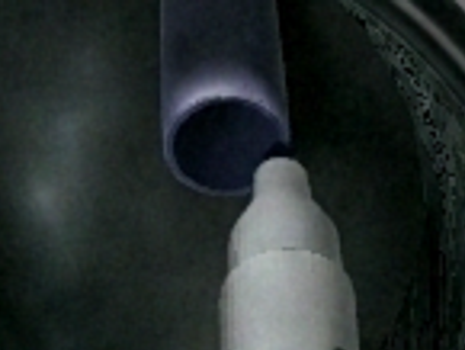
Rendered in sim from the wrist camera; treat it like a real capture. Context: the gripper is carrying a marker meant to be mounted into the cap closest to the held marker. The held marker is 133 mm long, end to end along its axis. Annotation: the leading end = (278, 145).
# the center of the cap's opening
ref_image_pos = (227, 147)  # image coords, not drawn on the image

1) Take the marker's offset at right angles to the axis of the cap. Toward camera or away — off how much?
3 mm toward the camera.

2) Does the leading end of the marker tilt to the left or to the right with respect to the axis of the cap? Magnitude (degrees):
1.2° right
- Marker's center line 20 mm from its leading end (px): (284, 262)
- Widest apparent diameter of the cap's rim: 109 px
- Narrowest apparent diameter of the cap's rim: 87 px
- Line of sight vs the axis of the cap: 40.8°
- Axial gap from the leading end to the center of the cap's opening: 4 mm
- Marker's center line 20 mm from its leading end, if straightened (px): (288, 265)
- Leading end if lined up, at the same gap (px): (228, 168)
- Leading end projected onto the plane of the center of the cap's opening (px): (276, 124)
